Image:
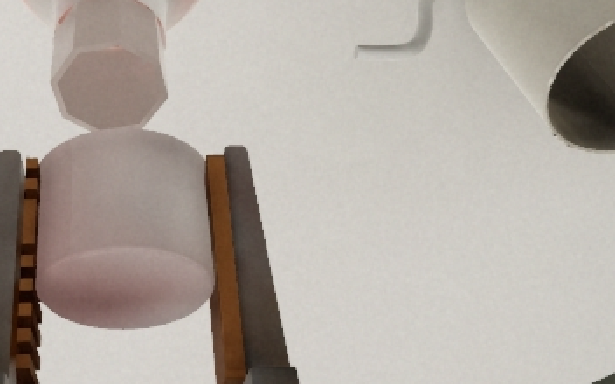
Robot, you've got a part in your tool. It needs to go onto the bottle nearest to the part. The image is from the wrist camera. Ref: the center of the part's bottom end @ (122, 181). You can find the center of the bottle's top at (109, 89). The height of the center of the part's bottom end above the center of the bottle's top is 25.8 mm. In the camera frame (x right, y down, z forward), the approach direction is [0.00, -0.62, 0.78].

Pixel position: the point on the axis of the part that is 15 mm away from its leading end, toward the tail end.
(124, 254)
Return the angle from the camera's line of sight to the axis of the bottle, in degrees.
35.6
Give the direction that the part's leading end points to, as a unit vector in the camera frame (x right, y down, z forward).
[-0.01, -0.79, 0.61]
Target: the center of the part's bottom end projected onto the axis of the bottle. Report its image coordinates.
(109, 173)
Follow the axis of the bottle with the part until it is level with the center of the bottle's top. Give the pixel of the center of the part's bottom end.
(121, 97)
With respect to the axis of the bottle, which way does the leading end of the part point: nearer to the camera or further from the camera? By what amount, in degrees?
13.8° nearer
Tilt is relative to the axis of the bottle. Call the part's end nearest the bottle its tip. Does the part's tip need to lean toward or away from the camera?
It needs to lean away from the camera.
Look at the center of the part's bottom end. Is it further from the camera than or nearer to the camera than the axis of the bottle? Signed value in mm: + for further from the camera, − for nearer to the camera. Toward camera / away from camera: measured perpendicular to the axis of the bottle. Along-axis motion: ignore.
2.1
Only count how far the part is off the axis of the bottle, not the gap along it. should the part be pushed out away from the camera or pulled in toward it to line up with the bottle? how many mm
pulled in toward the camera, 2.1 mm
